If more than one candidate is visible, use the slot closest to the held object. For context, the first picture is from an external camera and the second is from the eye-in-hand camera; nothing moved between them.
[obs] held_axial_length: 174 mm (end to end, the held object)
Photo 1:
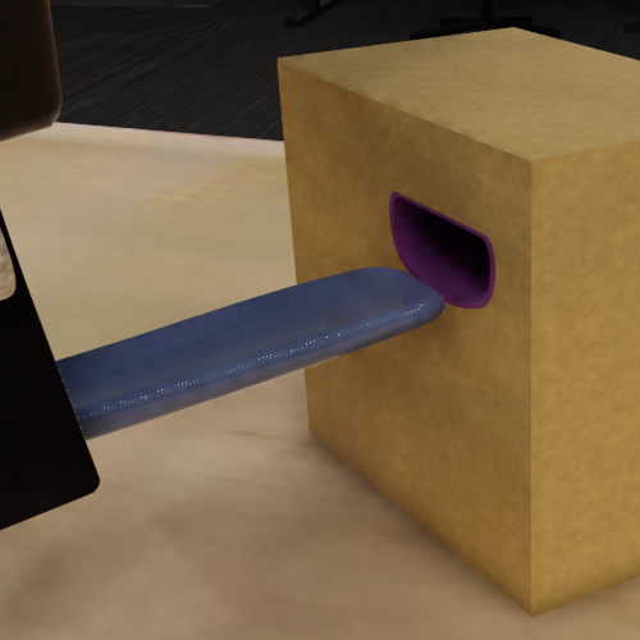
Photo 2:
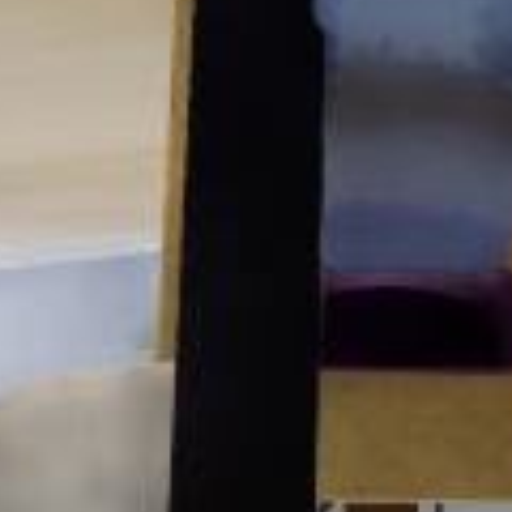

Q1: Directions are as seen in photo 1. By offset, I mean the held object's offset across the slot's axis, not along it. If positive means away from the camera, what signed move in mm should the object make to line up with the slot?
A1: -2 mm
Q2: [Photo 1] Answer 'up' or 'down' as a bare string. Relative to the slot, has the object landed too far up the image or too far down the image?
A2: down
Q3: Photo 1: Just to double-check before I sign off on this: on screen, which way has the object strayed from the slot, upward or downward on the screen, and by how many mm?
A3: Downward, 4 mm
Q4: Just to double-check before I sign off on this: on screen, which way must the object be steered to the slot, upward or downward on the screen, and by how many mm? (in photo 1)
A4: Upward, 4 mm
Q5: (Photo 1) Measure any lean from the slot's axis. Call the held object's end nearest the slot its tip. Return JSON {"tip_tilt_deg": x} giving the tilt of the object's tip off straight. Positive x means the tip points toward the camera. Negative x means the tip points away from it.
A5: {"tip_tilt_deg": 3}
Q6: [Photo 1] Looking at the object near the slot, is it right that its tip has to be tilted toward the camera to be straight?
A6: No
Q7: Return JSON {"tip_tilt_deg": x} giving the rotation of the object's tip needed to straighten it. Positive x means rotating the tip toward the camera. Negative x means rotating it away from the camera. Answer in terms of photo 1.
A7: {"tip_tilt_deg": -3}
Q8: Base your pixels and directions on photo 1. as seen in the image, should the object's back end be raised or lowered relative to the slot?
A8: it should be raised.
